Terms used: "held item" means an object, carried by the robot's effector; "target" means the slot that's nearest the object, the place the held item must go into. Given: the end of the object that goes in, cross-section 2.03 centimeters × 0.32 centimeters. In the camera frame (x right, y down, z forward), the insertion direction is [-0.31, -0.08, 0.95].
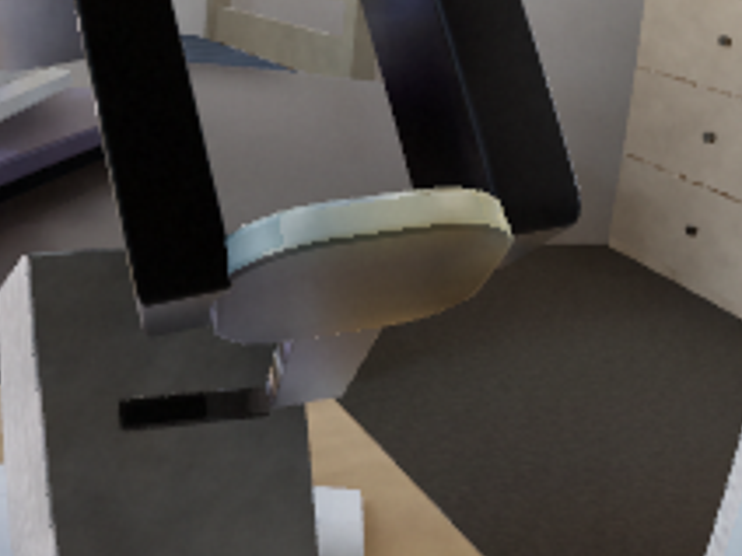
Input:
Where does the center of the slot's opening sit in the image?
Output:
x=195, y=408
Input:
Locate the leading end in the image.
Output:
x=304, y=390
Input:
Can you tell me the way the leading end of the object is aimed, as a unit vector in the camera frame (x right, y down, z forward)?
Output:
[-0.03, 0.10, 0.99]
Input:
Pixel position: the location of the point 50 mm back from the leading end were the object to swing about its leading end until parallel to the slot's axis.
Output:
x=549, y=372
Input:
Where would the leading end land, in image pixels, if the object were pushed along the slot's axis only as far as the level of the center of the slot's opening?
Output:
x=234, y=395
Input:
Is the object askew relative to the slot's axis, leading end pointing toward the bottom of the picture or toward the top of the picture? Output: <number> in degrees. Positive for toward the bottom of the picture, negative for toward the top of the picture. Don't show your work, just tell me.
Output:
12
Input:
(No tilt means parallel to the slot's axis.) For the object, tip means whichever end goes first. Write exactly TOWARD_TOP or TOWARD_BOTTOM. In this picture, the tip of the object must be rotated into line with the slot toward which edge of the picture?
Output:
TOWARD_TOP
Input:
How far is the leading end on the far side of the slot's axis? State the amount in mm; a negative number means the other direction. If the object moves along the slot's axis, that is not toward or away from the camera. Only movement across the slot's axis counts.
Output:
6
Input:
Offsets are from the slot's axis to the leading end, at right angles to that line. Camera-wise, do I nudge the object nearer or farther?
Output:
nearer
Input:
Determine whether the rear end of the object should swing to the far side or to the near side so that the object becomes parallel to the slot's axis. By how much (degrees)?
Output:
Far side, 15°
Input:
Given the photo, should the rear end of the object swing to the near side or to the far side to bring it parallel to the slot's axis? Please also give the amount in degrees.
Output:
Far side, 15°
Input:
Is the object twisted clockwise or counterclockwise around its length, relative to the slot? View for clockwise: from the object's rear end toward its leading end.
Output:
Counterclockwise
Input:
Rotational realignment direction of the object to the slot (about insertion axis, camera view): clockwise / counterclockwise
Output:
clockwise
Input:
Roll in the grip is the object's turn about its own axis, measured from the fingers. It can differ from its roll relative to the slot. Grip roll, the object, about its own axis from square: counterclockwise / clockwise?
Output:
Clockwise
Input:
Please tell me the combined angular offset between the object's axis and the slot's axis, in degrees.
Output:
19°
